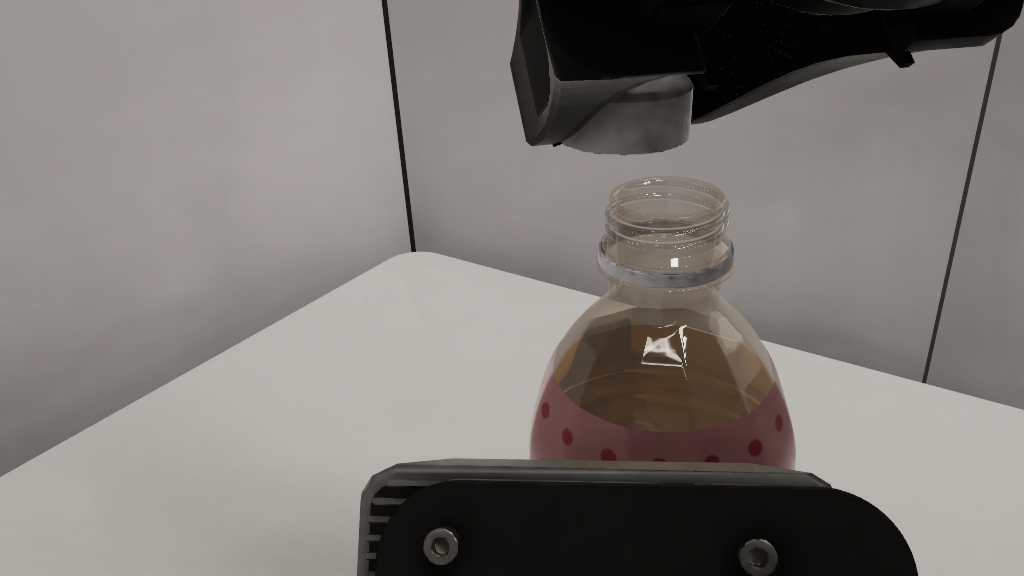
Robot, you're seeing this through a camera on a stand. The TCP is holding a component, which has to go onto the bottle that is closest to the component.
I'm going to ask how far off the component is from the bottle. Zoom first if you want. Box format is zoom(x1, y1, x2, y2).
zoom(480, 0, 800, 320)
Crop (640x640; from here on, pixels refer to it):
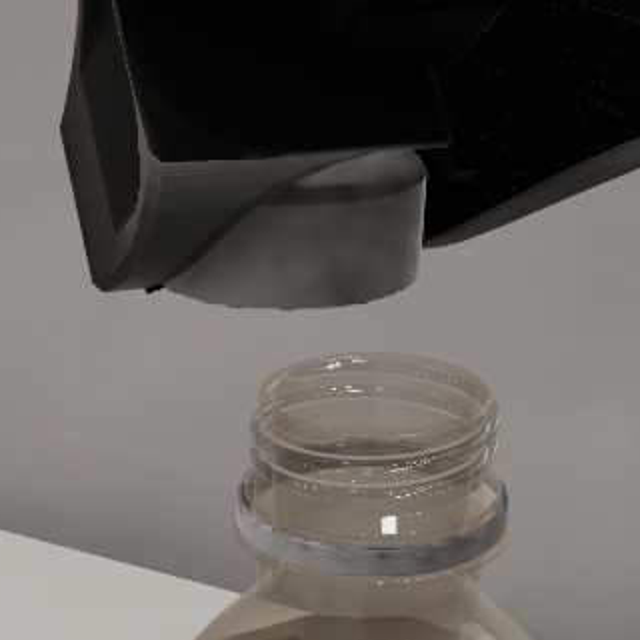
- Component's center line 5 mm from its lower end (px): [284, 226]
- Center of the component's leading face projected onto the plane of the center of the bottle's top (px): [282, 349]

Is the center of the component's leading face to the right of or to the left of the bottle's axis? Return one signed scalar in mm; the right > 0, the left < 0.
-10

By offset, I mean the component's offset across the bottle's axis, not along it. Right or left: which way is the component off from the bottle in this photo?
It's off to the left.
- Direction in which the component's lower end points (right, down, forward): [0.03, 0.89, 0.45]
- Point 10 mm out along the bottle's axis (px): [375, 300]

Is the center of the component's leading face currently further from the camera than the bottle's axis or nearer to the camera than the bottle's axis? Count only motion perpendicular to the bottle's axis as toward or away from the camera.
Further

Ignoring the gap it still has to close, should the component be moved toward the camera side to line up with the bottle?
Yes
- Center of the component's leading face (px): [283, 270]
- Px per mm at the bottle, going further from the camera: 3.4
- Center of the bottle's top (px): [372, 389]
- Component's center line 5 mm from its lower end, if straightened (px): [283, 226]
